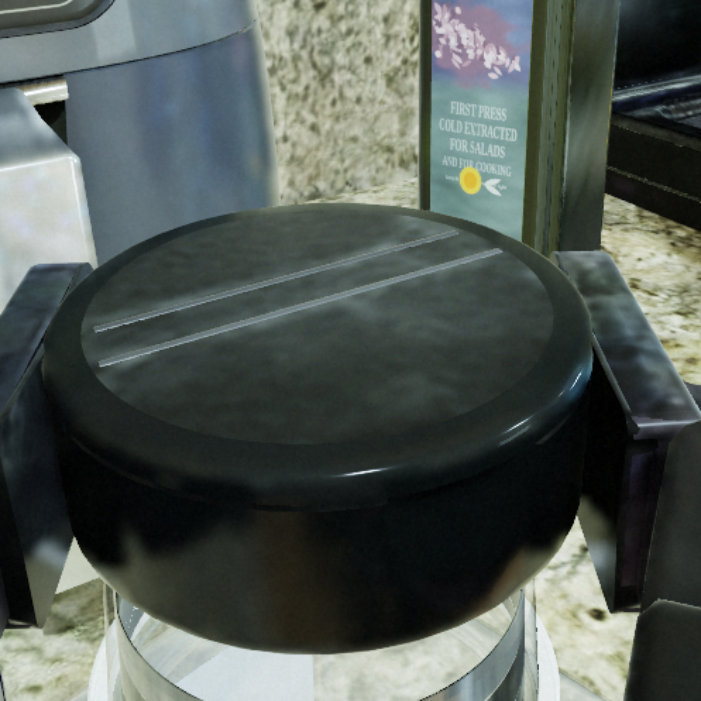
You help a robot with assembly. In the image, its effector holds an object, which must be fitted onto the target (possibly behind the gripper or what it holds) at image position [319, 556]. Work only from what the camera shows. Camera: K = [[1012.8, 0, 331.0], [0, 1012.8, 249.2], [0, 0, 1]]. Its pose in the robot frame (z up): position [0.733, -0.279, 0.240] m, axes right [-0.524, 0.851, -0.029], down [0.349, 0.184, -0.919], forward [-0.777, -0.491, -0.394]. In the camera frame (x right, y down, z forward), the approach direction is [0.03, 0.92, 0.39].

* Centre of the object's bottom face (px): [324, 459]
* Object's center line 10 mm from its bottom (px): [320, 382]
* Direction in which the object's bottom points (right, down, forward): [0.03, 0.90, 0.44]
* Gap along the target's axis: 13.1 mm
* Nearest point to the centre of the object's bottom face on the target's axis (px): [315, 460]
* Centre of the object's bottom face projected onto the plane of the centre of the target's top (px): [327, 555]

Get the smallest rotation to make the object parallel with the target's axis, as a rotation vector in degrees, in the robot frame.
[1, -2, 0]

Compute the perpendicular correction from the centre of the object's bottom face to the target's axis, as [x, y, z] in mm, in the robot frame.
[0.6, -0.8, 0.0]

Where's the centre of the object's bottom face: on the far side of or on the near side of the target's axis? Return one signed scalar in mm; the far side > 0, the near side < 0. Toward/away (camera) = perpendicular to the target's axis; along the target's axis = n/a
0.1

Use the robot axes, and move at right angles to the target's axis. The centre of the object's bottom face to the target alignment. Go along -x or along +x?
+x

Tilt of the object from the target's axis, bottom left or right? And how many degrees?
0°

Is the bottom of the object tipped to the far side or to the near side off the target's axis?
Far side

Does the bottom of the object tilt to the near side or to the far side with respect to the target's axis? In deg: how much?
3° to the far side
